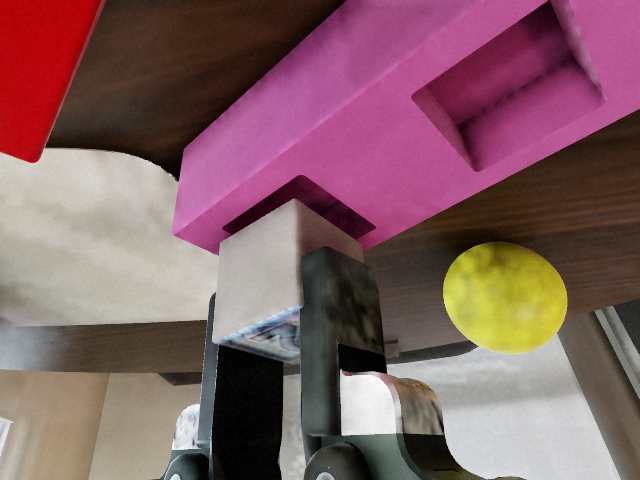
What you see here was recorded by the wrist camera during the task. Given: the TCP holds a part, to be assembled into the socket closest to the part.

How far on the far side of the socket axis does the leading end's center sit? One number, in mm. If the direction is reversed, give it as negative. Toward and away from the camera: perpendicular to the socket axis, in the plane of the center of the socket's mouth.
+5.2
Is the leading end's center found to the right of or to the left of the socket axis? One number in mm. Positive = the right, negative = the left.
-2.5
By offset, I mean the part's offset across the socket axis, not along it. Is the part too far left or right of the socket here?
left
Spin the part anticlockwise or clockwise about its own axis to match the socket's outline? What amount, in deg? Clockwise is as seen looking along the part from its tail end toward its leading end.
Anticlockwise, 2°
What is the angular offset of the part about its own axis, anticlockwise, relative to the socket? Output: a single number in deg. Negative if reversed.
-2
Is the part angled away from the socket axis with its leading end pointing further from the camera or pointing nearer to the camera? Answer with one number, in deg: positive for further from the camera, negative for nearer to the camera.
-1
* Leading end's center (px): [292, 242]
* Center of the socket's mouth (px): [300, 228]
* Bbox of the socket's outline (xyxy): [220, 172, 377, 269]
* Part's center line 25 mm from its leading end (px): [297, 327]
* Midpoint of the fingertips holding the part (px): [291, 280]
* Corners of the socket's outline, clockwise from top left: [220, 228], [300, 172], [377, 227], [301, 269]
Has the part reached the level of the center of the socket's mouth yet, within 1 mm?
Yes
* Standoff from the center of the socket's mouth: 0.8 mm
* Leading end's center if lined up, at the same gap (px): [301, 230]
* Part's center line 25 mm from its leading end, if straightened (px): [296, 327]
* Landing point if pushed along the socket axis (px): [292, 239]
